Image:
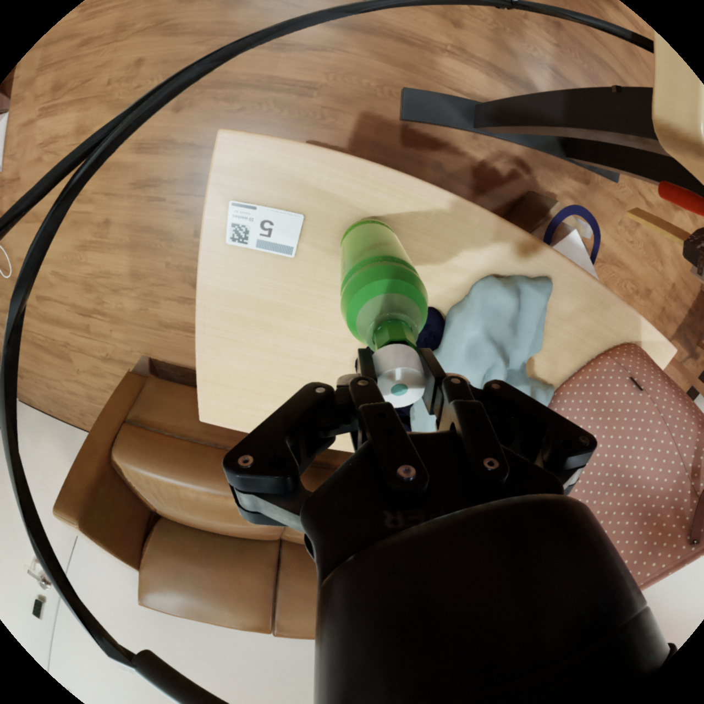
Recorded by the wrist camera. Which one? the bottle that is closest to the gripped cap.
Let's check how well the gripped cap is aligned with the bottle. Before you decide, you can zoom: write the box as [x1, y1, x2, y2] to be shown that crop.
[340, 320, 440, 420]
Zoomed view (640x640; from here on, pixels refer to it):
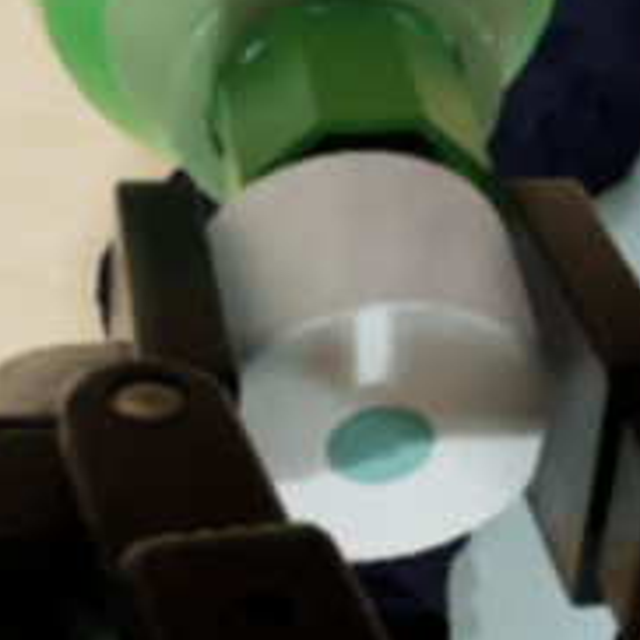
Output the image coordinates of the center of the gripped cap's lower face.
(346, 280)
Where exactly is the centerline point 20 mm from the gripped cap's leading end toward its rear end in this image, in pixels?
(379, 440)
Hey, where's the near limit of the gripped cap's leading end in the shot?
(316, 151)
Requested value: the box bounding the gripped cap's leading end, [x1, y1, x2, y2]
[179, 147, 510, 399]
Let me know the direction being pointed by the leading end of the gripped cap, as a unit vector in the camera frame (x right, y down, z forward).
[-0.04, -0.62, 0.78]
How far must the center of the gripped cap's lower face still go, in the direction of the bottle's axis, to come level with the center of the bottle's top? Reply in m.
0.005 m
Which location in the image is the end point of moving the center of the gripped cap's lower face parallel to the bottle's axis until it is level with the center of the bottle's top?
(337, 241)
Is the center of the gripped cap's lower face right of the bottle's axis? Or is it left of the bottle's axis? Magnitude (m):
Left, 0.003 m
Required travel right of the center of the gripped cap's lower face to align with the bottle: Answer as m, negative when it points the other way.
+0.003
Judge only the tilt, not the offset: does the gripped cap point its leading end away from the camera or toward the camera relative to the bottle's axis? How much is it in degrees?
Toward, 1 degree
